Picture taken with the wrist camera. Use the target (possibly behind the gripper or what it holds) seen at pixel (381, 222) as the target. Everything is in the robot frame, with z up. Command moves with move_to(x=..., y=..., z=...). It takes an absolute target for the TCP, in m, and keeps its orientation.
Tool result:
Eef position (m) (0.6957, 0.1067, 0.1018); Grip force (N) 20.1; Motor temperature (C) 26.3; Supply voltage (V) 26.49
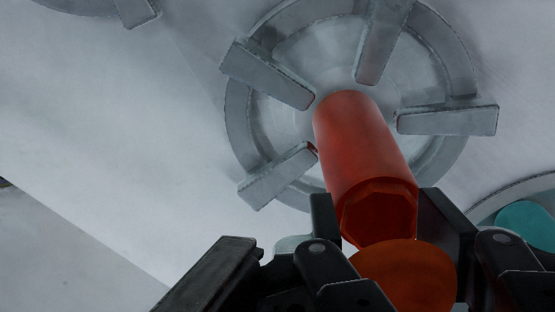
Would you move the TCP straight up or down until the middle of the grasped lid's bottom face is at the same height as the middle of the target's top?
move_to(x=0.6957, y=0.1067, z=0.0672)
